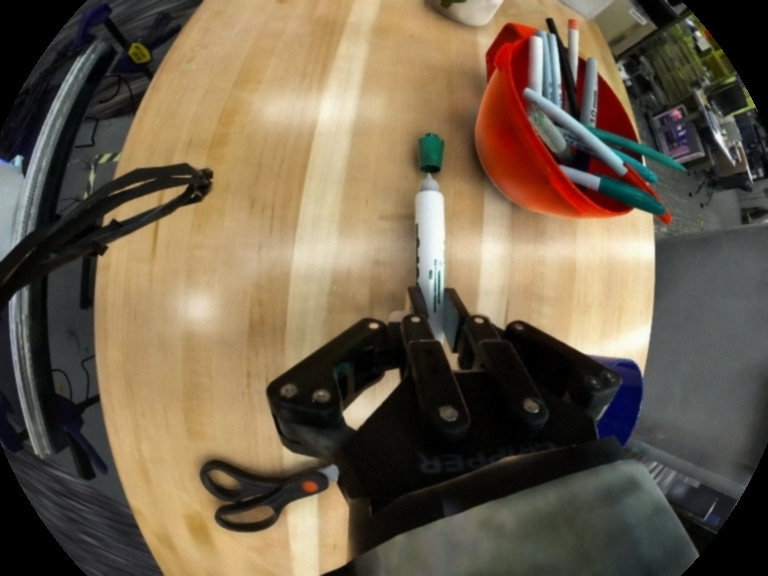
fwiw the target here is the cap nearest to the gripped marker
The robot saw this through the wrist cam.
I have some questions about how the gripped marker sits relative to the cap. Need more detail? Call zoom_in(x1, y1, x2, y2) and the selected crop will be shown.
zoom_in(370, 100, 510, 240)
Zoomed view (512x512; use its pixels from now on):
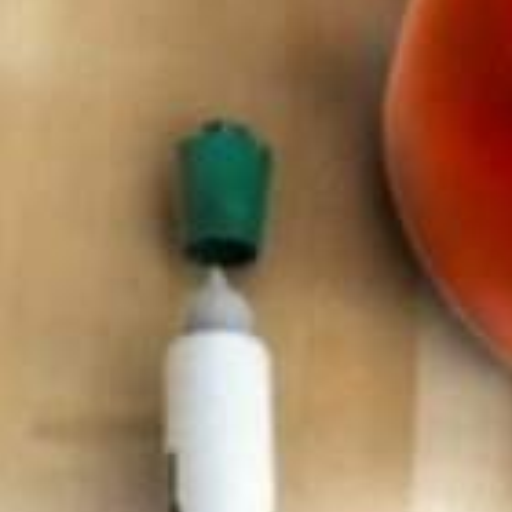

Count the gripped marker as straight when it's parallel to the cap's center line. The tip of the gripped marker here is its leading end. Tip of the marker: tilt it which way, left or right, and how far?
3° to the right

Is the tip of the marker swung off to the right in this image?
No.

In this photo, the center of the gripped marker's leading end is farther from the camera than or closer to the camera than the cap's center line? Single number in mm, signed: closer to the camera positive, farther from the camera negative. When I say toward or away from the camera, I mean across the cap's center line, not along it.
14.3

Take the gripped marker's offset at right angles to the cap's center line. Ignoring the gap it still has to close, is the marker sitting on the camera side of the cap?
Yes

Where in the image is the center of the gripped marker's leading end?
(215, 268)

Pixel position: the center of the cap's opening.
(221, 252)

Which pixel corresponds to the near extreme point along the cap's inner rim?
(221, 237)

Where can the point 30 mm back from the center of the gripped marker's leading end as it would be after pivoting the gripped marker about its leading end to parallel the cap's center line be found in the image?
(210, 432)

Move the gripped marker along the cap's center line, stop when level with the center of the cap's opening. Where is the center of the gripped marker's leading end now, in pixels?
(216, 220)
